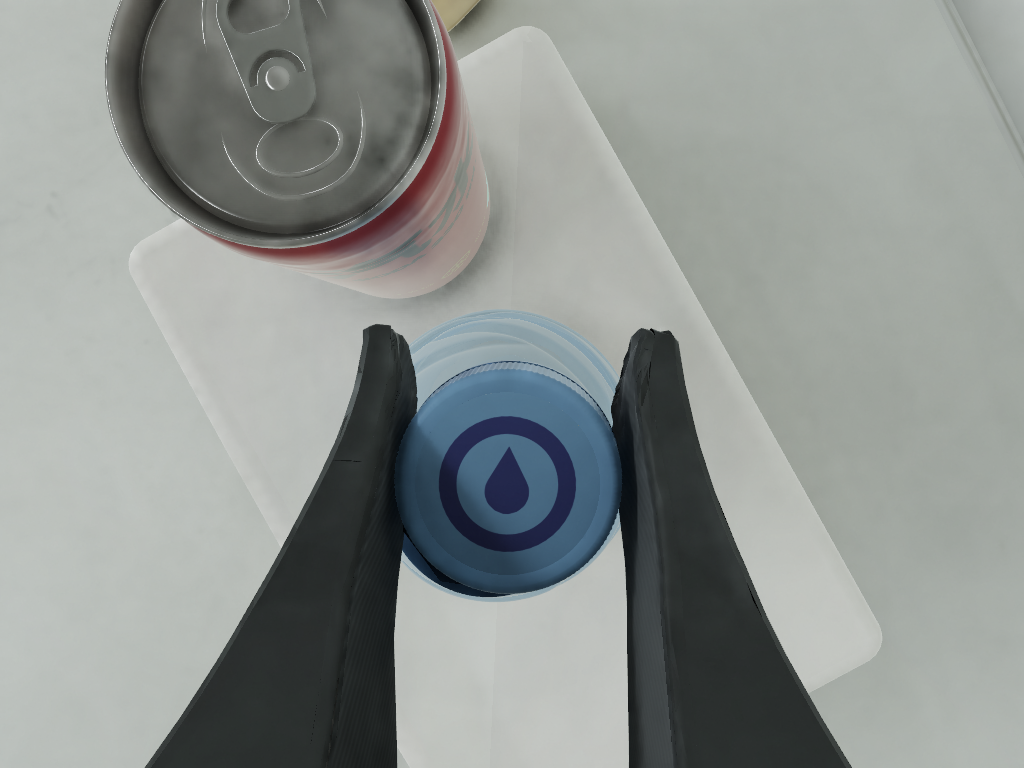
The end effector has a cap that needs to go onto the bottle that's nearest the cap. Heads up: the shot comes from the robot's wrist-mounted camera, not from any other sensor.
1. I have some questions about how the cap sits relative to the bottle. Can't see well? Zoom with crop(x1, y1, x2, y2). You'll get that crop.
crop(300, 250, 760, 710)
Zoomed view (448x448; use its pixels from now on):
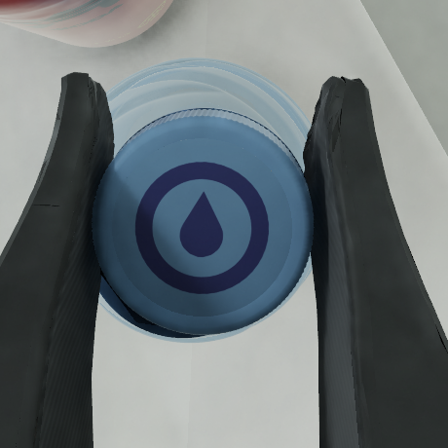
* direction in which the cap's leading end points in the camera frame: [0.04, -0.09, 1.00]

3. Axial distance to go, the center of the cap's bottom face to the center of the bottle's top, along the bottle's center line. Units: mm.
Can't tell exactly from nearly end-on: probably 0 to 7 mm. A side view would settle it.
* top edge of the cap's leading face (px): [205, 106]
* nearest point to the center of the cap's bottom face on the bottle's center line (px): [177, 255]

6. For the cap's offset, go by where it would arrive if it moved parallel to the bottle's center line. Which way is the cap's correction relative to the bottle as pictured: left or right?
Left

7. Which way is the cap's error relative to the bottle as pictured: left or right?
Right

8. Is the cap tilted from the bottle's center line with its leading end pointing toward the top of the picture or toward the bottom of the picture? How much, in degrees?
up, 3 degrees
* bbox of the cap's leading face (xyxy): [102, 107, 309, 313]
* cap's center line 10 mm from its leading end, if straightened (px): [204, 220]

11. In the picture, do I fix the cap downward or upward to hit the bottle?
Fix it downward in the picture.

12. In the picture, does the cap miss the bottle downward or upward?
It misses upward in the picture.
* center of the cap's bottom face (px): [205, 211]
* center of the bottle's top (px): [178, 251]

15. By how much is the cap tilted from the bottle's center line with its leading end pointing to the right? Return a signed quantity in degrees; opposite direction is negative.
1
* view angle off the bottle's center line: 10 degrees
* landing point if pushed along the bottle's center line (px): [205, 208]
